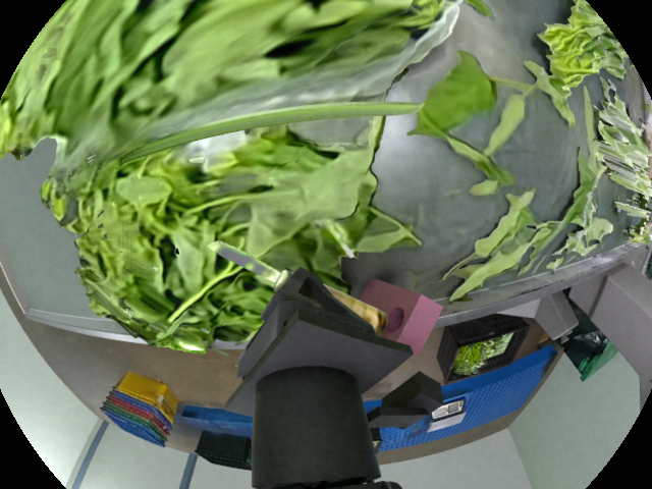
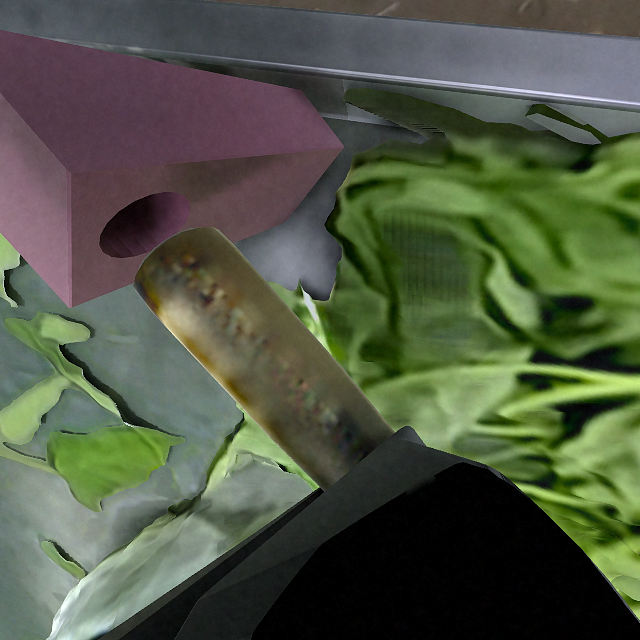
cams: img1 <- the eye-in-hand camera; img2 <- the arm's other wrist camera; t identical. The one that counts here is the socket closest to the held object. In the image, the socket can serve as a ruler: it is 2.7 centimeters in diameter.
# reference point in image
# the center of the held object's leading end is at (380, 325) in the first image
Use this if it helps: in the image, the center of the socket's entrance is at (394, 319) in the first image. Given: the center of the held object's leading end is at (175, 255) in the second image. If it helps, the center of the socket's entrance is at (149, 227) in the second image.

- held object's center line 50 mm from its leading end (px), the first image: (334, 305)
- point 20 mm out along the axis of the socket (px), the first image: (379, 312)
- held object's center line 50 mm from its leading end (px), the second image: (305, 399)
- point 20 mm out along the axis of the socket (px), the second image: (195, 281)
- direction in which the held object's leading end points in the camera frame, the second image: [-0.65, -0.75, -0.09]
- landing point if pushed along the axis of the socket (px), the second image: (133, 207)
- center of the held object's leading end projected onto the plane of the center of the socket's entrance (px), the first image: (392, 330)
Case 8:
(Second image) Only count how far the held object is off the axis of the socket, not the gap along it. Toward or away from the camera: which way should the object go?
Away from the camera
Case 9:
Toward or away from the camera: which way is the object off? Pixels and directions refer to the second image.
Toward the camera
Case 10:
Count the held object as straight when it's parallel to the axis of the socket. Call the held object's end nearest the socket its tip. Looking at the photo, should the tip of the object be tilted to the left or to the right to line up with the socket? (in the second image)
To the right.
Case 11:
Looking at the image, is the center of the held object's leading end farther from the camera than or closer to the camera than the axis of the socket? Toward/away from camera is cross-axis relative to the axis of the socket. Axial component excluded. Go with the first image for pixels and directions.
closer
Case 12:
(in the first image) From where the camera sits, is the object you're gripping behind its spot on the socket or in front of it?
In front
